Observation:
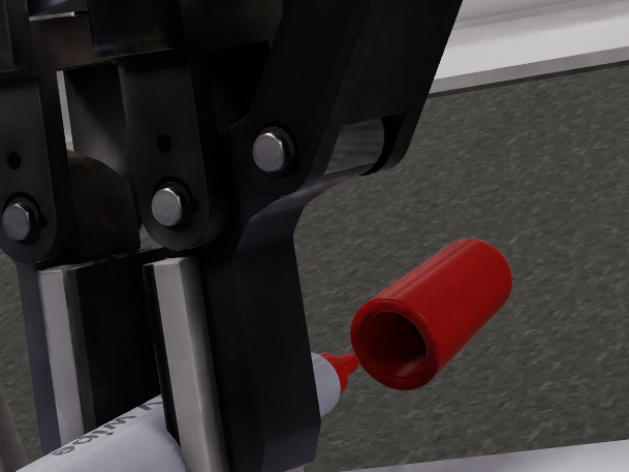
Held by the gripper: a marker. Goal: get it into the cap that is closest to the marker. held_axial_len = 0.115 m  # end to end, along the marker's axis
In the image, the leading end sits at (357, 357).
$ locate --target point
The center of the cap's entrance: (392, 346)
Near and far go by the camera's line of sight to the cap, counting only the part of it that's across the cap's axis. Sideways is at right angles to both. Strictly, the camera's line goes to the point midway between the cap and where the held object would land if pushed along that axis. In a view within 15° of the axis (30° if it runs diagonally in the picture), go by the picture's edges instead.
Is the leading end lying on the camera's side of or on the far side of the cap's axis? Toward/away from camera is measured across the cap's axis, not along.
Camera's side
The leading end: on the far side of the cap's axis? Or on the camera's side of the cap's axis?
Camera's side
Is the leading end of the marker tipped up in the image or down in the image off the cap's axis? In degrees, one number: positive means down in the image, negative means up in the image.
6.8
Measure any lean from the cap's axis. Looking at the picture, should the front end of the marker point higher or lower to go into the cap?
higher
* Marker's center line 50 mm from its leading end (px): (170, 462)
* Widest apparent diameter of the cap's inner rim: 74 px
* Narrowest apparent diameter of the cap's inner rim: 57 px
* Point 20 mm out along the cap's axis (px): (328, 400)
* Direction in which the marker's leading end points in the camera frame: [0.61, -0.33, 0.72]
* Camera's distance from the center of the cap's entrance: 54.4 cm
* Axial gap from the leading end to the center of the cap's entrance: 10.0 mm
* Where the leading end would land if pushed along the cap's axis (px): (389, 331)
